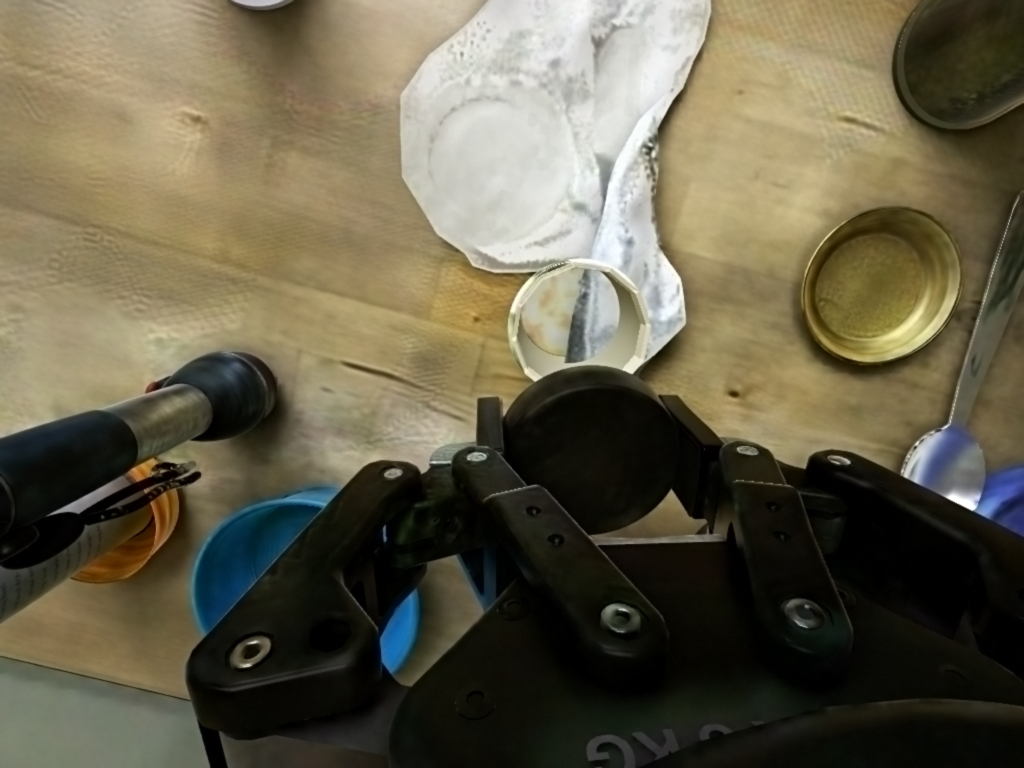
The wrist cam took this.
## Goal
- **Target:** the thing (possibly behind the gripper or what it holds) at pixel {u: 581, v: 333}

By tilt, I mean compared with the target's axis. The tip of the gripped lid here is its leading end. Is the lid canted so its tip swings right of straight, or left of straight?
Left
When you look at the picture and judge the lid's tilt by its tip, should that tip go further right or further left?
The tip should go further right.
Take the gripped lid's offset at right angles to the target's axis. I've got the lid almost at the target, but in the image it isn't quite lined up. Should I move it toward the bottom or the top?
top
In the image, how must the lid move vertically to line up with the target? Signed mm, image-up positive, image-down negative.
+30 mm
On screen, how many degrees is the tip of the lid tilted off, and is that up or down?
14°, up
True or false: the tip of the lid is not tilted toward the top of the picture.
False
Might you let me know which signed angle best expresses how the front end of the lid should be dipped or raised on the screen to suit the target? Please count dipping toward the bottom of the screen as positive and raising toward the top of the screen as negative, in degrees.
+14°
